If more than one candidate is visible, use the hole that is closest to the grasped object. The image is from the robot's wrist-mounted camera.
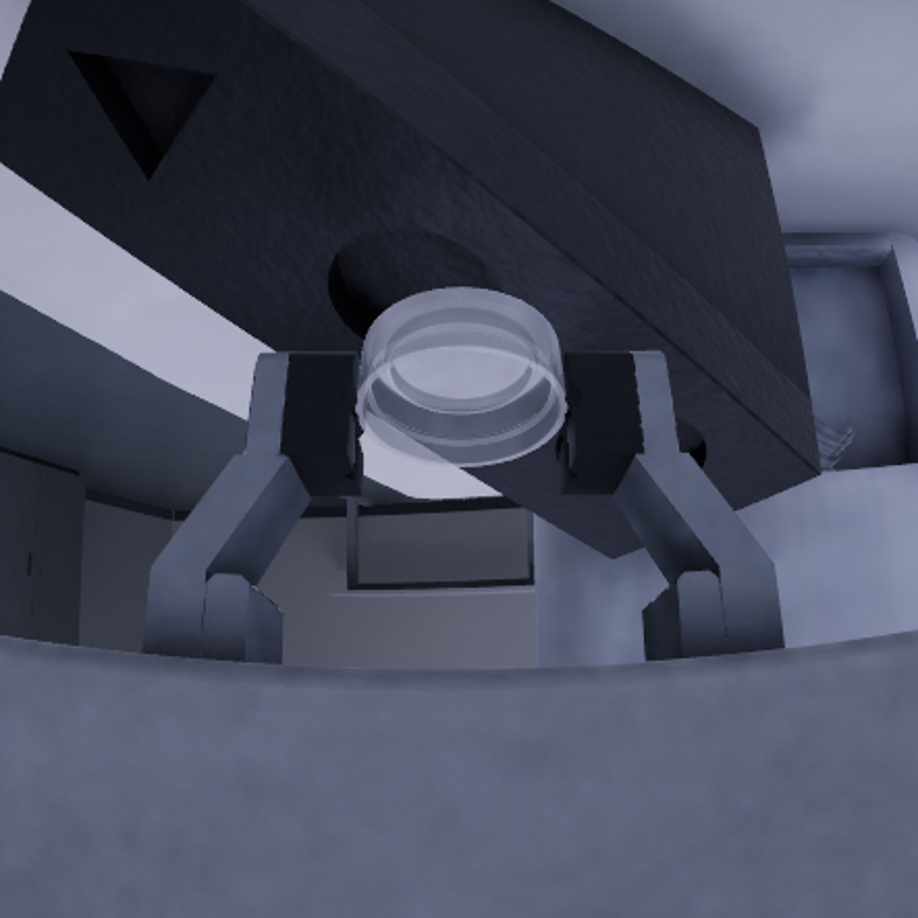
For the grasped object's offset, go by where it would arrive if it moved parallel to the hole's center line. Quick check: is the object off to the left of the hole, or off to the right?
It's off to the right.

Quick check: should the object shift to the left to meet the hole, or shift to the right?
It should shift to the left.

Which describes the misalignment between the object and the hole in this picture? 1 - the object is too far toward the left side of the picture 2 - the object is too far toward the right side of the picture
2

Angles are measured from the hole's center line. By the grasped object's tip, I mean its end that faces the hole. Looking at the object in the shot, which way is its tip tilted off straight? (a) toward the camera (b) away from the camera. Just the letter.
a

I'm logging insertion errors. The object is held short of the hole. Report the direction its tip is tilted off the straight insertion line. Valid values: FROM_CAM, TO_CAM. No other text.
TO_CAM

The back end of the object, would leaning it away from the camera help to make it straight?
No

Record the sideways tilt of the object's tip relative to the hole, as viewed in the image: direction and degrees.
Left, 10°

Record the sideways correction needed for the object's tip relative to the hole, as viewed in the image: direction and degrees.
Right, 10°

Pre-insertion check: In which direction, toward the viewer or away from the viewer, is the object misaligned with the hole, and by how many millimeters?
Toward the viewer, 7.1 mm

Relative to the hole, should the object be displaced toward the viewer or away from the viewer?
Away from the viewer
